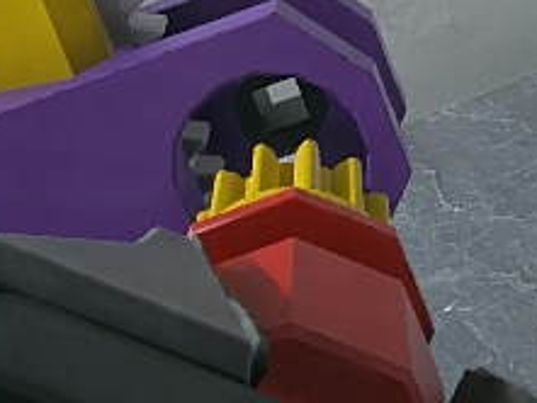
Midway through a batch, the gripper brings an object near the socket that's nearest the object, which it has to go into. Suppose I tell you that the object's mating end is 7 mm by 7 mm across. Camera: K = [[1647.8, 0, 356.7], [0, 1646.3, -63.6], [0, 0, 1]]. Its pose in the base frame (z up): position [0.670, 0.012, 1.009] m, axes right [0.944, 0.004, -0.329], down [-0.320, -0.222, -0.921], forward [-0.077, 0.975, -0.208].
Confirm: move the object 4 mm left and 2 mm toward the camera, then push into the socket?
Yes. It's already straight, so go ahead.
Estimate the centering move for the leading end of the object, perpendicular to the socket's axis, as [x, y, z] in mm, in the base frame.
[-2.7, 0.0, 3.0]
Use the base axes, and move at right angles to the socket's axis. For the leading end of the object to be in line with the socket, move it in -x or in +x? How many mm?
-x, 3 mm
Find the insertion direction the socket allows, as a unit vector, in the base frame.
[0.00, 1.00, 0.01]
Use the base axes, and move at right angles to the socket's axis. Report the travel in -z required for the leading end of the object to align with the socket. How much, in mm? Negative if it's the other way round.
-3
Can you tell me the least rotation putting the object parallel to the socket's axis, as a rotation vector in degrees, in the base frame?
[-1, 0, -1]
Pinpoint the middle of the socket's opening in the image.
(280, 105)
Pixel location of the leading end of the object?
(297, 167)
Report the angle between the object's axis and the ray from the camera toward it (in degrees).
22°
